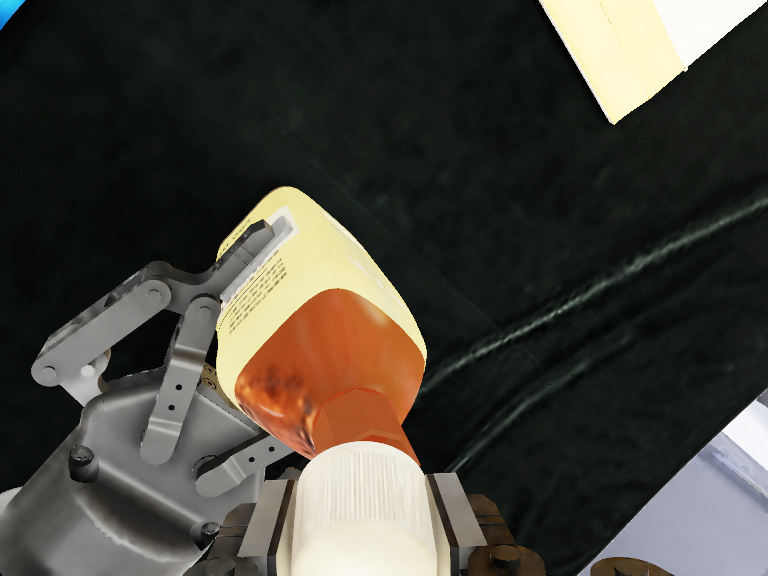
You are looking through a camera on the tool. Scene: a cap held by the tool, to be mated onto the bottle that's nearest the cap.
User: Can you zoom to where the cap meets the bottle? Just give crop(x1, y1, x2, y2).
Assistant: crop(270, 346, 500, 576)
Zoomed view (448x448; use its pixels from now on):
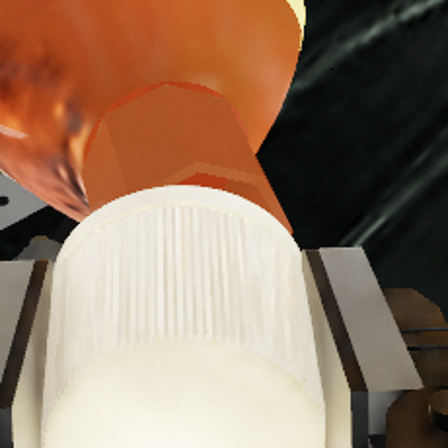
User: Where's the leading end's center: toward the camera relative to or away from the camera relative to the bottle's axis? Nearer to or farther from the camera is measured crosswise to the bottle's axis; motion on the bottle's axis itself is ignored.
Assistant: Toward
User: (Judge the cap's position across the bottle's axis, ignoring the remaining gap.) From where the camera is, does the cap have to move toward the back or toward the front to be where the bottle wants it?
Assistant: back
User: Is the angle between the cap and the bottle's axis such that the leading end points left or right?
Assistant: Right
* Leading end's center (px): (181, 286)
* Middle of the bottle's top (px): (200, 246)
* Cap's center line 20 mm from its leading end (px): (185, 413)
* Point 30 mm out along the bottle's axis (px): (265, 409)
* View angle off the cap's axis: 40°
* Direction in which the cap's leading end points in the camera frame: [-0.05, -0.39, 0.92]
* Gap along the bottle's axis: 8.5 mm
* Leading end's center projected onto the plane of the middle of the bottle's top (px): (166, 245)
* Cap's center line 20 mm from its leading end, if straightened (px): (222, 400)
